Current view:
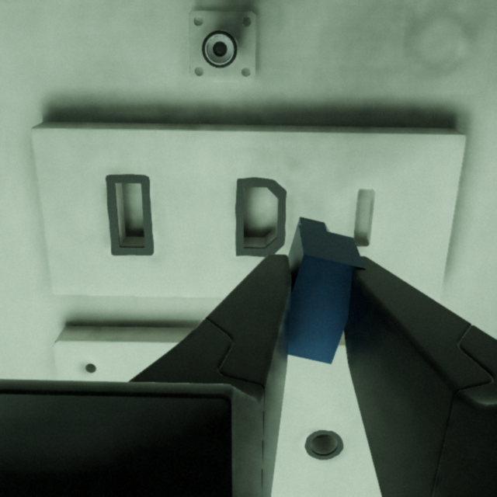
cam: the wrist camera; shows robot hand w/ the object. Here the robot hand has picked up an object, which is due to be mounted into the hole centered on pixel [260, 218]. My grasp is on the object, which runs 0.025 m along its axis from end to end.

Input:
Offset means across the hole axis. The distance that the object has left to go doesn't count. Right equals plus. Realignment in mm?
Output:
-11 mm
